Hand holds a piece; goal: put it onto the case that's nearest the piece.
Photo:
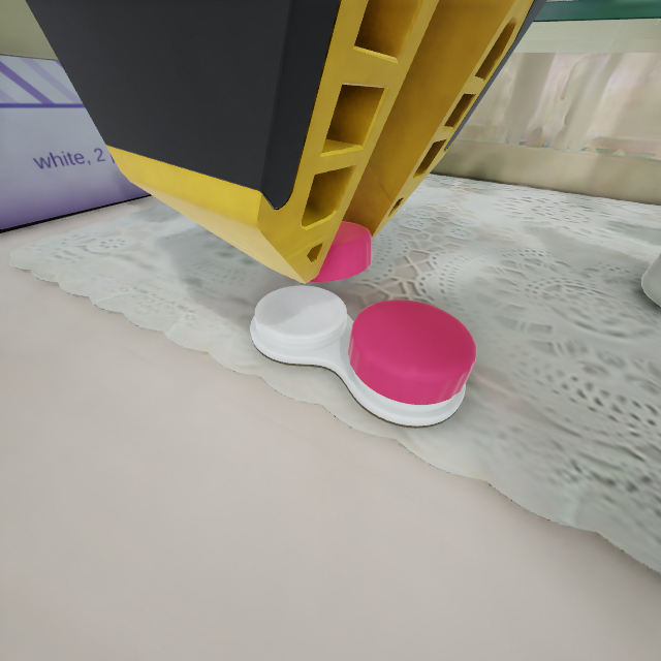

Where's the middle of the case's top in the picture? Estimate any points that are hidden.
(301, 308)
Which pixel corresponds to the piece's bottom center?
(324, 261)
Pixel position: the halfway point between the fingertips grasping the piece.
(321, 252)
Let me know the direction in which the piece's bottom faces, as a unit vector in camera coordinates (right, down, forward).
[0.07, 0.81, 0.58]
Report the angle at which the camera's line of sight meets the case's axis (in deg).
55
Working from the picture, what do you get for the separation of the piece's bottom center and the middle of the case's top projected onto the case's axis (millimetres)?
8.6
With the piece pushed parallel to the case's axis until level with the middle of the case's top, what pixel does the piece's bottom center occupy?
(323, 286)
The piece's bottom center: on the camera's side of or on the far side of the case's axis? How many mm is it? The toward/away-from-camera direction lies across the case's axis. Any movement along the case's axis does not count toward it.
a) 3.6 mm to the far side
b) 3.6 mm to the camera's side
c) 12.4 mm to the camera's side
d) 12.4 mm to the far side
d
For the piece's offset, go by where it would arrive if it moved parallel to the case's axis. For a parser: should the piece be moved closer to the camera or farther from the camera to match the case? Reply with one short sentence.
It should be moved closer to the camera.
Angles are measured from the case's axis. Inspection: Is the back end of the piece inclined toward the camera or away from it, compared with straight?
The back end is inclined 4° away from the camera.
